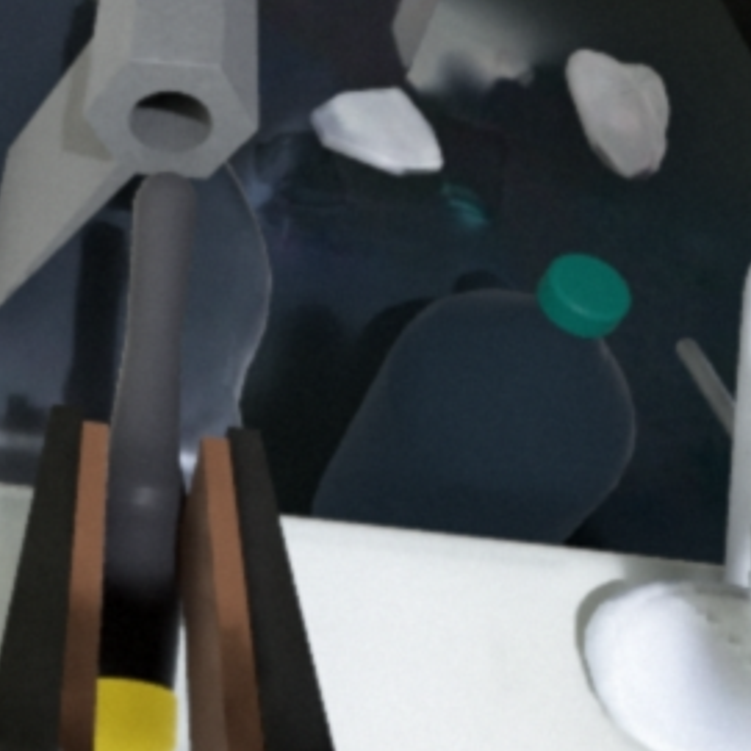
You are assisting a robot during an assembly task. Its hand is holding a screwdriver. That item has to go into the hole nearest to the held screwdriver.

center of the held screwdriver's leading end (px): (168, 179)
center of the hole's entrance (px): (170, 122)
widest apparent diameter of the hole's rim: 85 px
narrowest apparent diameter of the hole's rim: 62 px
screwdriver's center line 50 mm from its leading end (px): (137, 515)
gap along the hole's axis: 12 mm
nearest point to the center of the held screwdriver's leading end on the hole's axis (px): (166, 179)
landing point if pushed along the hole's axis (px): (171, 123)
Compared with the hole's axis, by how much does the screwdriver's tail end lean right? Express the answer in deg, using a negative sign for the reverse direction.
-1
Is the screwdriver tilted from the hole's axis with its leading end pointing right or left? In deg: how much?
right, 1°
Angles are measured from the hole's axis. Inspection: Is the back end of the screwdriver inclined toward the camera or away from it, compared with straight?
The back end is inclined 8° away from the camera.
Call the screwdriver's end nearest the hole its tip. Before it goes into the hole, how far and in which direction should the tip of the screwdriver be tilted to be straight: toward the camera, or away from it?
8° away from the camera
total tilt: 8°
